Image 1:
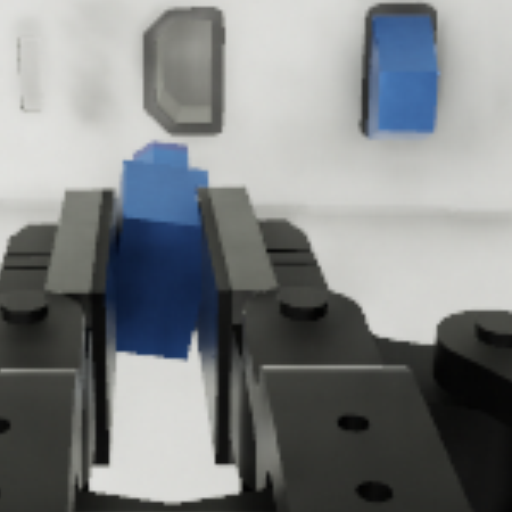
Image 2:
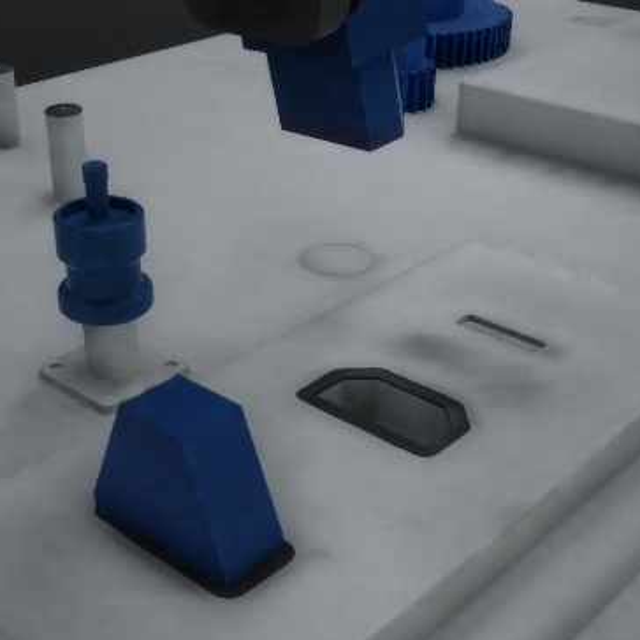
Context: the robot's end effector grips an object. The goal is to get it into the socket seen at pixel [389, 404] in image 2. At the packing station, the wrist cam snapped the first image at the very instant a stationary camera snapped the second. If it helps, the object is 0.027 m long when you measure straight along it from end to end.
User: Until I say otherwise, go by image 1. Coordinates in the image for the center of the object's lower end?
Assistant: (152, 194)
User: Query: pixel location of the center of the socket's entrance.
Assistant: (183, 72)
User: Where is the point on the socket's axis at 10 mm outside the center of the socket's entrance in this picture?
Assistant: (178, 86)
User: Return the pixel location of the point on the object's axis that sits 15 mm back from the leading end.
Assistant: (154, 243)
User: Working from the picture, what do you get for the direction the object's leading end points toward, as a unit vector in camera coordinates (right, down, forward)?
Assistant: [0.03, -0.49, 0.87]
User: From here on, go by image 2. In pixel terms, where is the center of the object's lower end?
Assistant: (347, 130)
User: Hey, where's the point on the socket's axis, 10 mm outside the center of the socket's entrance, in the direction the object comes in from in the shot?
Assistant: (393, 339)
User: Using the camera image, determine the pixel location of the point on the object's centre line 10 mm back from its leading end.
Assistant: (334, 51)
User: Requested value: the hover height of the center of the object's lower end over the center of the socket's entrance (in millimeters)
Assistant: 35.2
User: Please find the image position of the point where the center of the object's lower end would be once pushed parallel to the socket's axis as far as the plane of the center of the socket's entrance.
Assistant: (339, 372)
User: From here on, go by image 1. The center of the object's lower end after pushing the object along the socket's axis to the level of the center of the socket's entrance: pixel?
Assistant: (172, 129)
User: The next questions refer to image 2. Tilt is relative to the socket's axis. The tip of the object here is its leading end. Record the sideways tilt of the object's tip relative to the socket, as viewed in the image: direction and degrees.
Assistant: Right, 11°
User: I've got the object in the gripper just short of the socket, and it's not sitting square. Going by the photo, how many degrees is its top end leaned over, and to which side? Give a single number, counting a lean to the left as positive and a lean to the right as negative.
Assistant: 11°
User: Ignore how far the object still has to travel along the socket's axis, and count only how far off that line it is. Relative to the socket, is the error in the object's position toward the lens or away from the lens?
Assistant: Away from the lens
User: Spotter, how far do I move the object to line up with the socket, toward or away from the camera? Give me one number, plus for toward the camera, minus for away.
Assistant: +7.9 mm
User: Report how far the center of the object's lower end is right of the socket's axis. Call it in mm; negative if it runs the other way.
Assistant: -7.1
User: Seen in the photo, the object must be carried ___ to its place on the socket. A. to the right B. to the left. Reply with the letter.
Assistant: A
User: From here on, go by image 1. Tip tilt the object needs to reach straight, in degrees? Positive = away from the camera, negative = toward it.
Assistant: +6°
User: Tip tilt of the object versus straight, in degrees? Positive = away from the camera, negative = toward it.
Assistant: -6°
